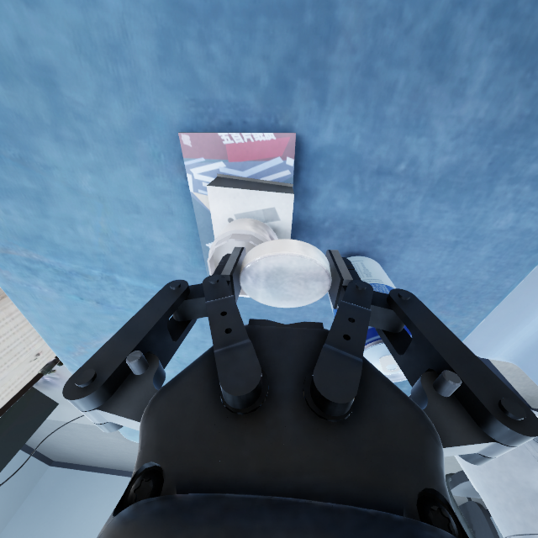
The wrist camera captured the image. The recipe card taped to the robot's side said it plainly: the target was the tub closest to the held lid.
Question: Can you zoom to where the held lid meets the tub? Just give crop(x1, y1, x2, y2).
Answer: crop(180, 80, 440, 340)
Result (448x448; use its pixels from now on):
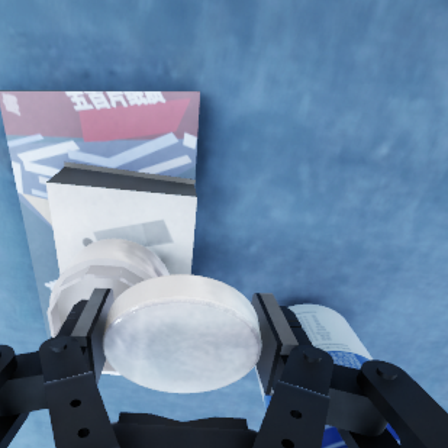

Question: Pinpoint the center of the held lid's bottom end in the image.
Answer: (181, 329)

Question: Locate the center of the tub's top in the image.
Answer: (105, 328)

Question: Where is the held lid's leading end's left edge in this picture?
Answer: (107, 317)

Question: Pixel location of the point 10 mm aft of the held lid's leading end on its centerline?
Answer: (180, 349)

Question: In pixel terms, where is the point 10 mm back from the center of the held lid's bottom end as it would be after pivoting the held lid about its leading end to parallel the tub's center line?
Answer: (180, 344)

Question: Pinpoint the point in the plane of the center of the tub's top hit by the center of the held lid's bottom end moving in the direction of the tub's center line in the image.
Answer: (181, 315)

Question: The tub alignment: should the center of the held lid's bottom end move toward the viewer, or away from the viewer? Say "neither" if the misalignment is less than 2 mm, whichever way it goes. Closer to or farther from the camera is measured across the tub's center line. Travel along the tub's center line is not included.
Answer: Away

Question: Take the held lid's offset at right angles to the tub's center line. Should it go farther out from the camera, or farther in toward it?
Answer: Farther out from the camera, 14.0 mm.

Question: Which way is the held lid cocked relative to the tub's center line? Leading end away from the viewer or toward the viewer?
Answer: Toward

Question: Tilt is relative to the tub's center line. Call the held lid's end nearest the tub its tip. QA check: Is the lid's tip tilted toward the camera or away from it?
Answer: The tip is tilted 16° toward the camera.
